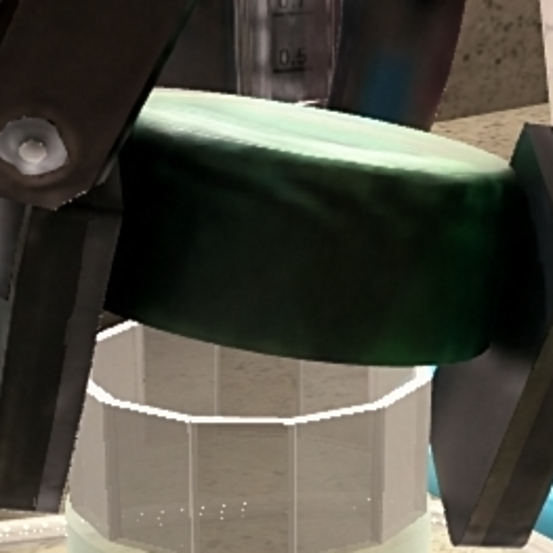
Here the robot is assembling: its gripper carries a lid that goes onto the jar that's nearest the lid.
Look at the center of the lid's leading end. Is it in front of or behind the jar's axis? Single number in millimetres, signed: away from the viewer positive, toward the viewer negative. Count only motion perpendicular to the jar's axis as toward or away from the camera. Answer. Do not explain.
-2.3
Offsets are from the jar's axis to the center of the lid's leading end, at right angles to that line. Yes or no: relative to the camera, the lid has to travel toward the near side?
No
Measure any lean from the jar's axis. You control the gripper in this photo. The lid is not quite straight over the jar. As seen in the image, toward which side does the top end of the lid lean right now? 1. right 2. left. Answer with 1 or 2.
1
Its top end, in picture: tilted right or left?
right
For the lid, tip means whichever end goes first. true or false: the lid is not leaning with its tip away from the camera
true
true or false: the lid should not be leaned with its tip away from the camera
false
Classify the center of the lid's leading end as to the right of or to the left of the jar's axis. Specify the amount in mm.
2.7 mm right
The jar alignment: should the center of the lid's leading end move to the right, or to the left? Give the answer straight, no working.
Left
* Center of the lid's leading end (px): (278, 308)
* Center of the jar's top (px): (250, 360)
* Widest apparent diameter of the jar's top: 366 px
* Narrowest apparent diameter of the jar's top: 116 px
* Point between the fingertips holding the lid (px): (254, 472)
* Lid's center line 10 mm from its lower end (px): (293, 205)
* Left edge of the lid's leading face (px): (57, 274)
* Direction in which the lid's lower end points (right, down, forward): [-0.18, 0.93, 0.31]
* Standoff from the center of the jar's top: 6.0 mm
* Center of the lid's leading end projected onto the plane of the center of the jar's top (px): (278, 368)
